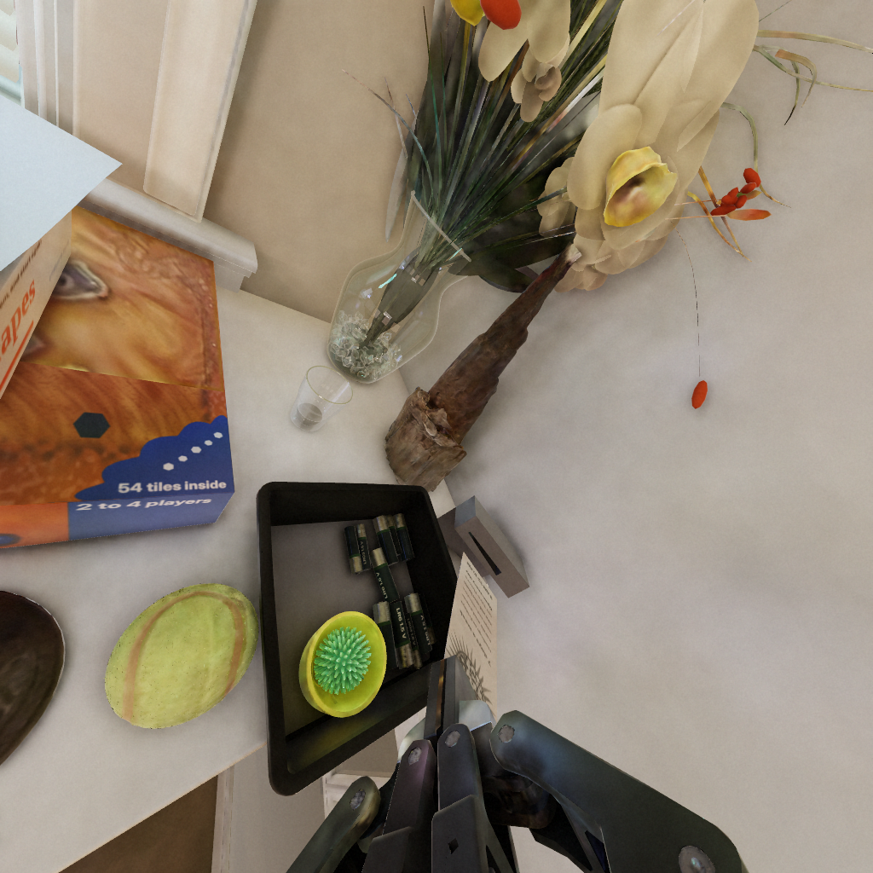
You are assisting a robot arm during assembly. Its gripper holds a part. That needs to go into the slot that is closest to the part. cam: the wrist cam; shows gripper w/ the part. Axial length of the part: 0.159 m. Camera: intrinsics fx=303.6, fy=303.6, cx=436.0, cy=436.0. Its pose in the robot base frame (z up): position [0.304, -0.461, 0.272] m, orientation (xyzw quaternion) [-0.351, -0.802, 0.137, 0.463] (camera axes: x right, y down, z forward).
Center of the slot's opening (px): x=485, y=552
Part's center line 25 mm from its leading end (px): x=479, y=588
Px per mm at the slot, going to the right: 1.0
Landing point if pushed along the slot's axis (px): x=478, y=554
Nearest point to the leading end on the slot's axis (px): x=487, y=573
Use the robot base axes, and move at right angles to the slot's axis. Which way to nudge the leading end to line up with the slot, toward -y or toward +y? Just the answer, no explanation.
+y
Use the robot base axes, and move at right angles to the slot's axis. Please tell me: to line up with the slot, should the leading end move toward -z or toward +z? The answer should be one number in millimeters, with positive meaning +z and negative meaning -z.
5.8
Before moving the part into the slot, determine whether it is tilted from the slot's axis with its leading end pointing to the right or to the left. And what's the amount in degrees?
Right, 3 degrees
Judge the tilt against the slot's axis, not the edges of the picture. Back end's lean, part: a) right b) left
b
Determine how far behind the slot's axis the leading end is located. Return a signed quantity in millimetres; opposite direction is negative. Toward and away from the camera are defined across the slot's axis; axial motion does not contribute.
1.5
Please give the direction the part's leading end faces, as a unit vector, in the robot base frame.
[-0.88, 0.23, -0.42]
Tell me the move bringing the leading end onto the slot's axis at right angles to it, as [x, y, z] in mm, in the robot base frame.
[-2.0, 2.9, 5.8]
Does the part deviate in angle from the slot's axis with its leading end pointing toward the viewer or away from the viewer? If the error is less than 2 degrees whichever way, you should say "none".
Away
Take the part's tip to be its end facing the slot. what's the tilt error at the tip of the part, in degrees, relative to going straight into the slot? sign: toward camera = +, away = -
-15°
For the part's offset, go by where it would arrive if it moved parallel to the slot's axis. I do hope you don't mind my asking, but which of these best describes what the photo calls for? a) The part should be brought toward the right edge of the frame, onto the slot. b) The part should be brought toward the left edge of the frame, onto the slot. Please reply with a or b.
a
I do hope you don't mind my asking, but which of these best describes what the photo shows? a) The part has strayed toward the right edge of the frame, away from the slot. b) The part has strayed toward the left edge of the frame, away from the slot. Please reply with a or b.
b
